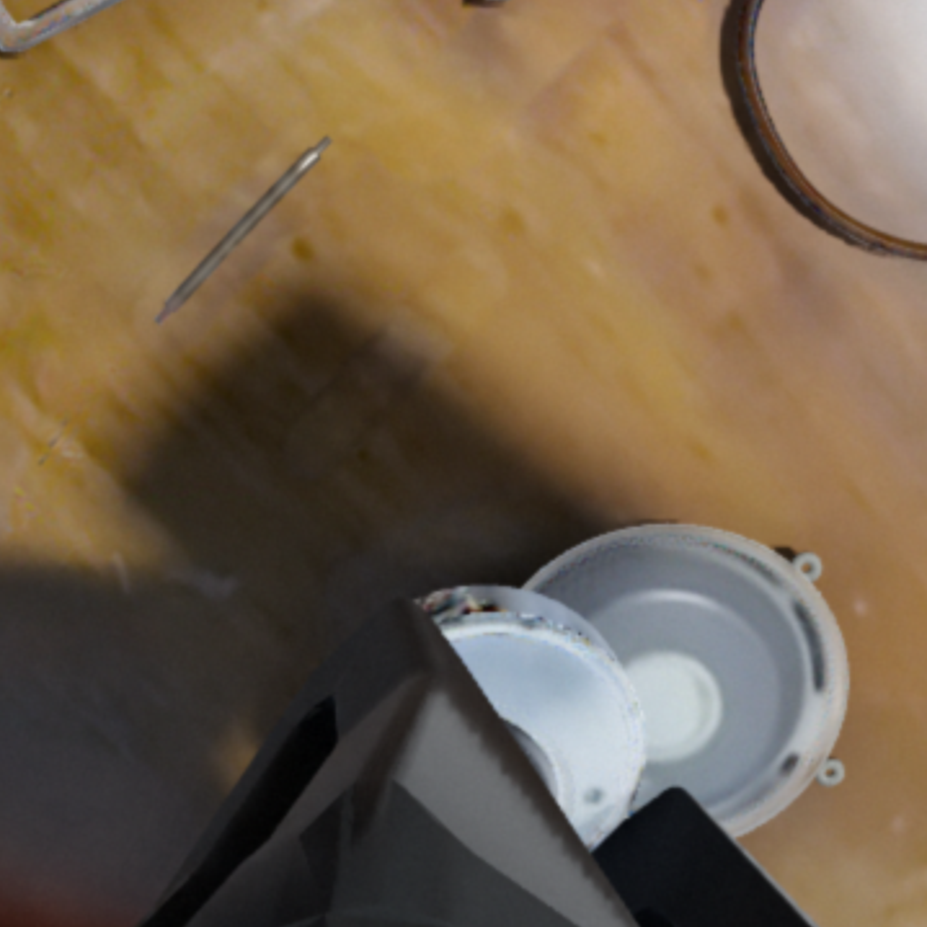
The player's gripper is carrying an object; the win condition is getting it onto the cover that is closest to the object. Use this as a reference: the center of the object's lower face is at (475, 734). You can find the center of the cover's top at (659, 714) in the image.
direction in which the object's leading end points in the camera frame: [-0.16, -0.51, 0.84]
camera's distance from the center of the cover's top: 15.2 cm
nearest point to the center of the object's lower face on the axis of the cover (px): (663, 729)
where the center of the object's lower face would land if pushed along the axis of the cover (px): (474, 718)
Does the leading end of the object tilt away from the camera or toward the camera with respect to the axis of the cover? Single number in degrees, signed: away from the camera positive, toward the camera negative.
-4
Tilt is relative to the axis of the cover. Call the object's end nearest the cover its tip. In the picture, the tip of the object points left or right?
left
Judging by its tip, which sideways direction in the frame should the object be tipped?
Right
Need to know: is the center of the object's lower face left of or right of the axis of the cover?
left
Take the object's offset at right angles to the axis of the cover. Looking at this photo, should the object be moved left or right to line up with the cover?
It should be moved right.
